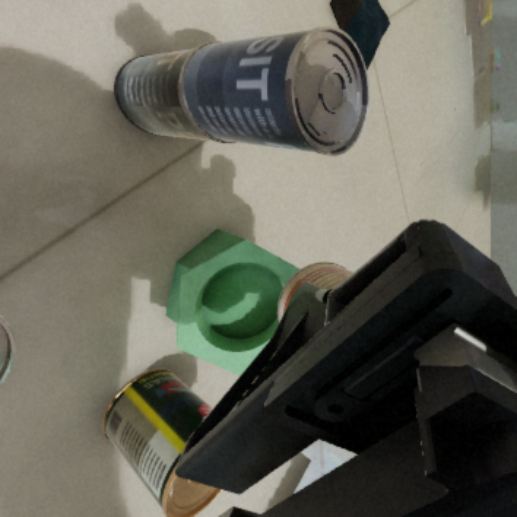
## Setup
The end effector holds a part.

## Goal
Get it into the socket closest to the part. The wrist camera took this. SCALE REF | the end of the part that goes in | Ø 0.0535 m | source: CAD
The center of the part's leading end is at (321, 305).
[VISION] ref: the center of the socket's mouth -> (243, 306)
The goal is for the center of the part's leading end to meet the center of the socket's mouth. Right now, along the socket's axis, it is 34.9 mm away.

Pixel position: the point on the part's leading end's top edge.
(323, 261)
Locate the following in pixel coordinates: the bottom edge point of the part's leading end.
(320, 350)
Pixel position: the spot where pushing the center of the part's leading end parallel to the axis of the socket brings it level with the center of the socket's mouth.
(311, 296)
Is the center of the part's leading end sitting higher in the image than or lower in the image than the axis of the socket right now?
Higher
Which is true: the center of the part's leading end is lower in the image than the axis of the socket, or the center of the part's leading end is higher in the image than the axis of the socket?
Higher
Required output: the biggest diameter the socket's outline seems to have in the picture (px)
96 px
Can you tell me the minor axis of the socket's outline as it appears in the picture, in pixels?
86 px
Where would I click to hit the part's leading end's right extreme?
(361, 302)
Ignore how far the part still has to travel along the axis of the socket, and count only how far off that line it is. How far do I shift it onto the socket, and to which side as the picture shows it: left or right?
46 mm to the left
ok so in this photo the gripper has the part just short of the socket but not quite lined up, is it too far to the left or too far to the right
too far to the right
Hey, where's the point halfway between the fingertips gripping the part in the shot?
(355, 305)
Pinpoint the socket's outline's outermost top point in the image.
(245, 262)
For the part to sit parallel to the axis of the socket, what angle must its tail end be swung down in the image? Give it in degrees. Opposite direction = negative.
-4
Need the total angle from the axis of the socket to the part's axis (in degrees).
6°
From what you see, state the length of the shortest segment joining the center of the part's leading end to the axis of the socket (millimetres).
46 mm
